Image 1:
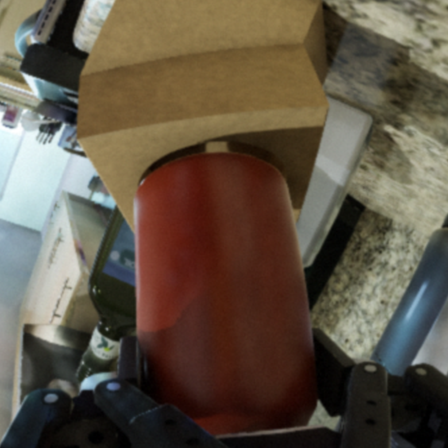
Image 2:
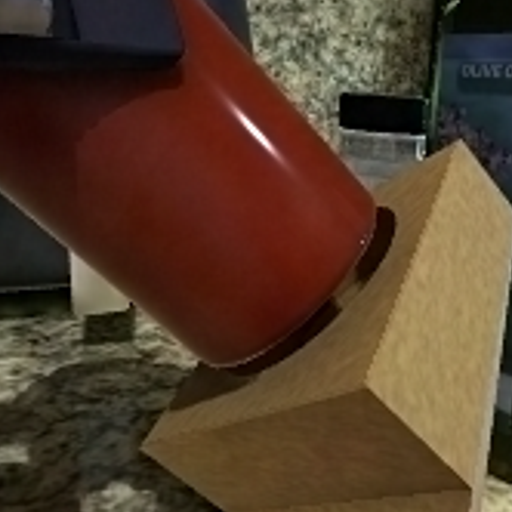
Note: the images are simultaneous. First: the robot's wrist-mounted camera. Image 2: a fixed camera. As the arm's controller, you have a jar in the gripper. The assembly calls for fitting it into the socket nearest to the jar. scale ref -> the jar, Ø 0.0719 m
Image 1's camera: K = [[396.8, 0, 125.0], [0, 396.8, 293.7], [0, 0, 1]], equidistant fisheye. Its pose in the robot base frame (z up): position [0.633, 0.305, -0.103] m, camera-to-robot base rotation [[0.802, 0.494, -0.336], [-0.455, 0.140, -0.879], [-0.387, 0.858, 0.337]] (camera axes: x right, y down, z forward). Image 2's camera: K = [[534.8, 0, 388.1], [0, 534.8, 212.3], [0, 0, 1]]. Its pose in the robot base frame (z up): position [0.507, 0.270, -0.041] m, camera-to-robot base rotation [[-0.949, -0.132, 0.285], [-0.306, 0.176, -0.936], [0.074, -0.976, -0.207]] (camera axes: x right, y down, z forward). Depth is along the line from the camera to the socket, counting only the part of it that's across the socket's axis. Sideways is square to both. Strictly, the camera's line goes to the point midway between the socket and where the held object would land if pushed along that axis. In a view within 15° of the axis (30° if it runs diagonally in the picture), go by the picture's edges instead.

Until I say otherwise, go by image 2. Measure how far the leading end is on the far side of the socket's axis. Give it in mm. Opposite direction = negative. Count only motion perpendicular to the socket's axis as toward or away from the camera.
-4
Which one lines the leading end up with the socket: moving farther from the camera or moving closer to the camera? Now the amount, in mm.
Farther, 4 mm
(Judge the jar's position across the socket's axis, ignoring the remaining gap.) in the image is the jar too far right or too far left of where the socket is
too far left
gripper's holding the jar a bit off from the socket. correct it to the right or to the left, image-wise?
to the right
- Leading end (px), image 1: (210, 193)
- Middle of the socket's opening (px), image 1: (213, 187)
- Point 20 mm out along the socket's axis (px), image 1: (218, 224)
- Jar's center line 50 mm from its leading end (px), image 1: (221, 296)
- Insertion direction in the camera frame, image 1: [-0.03, -0.96, 0.28]
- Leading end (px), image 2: (294, 279)
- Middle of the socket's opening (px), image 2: (309, 283)
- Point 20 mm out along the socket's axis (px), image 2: (267, 240)
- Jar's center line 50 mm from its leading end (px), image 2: (177, 162)
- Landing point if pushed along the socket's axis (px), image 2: (306, 291)
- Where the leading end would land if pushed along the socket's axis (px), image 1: (208, 183)
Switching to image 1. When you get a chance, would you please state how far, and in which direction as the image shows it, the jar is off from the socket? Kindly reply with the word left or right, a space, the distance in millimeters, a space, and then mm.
left 2 mm
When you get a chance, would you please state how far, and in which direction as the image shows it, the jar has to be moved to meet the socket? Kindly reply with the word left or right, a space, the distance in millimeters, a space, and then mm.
right 2 mm
